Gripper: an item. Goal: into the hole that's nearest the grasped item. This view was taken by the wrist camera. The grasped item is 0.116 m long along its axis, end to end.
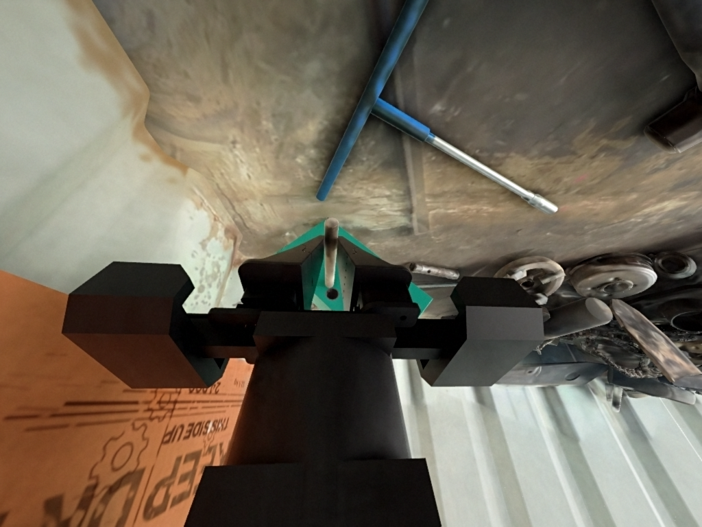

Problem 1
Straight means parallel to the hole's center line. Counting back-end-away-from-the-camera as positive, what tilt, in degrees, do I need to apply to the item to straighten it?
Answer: 5 degrees

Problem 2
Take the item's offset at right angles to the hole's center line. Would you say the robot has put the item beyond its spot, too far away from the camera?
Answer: Yes

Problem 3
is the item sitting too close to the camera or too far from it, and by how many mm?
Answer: too far from the camera, 10 mm

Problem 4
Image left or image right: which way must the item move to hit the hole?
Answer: Image right
